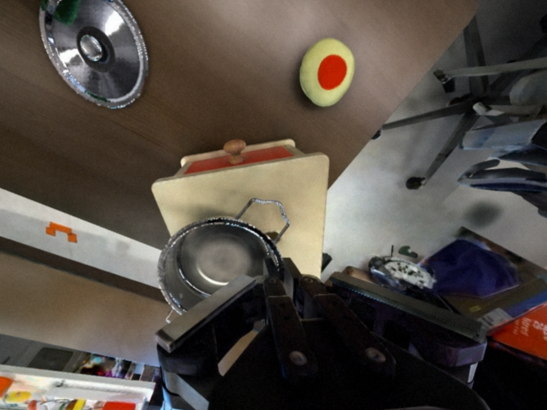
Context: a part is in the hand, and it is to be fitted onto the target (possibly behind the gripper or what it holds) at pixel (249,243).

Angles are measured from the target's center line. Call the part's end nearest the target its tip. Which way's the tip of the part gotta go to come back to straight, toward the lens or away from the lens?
Toward
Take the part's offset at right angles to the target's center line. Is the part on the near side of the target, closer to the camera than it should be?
No
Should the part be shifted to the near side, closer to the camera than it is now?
Yes
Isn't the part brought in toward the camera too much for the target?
No
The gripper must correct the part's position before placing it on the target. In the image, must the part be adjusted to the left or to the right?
To the right
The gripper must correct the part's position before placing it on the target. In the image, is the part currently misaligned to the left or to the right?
To the left
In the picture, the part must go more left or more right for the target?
More right
